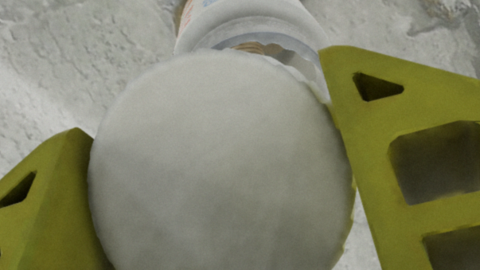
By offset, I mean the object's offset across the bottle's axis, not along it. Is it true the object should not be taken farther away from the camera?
No
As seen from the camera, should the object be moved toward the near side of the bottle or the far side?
far
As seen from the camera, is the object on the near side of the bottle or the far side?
near
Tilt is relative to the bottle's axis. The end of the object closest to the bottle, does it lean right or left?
It leans right.
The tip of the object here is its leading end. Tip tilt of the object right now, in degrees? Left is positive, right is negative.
-11°
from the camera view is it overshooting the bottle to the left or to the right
to the left
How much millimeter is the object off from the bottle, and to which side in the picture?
7.0 mm to the left
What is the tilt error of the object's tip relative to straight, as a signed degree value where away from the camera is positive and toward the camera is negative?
+21°
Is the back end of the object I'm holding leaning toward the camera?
Yes.
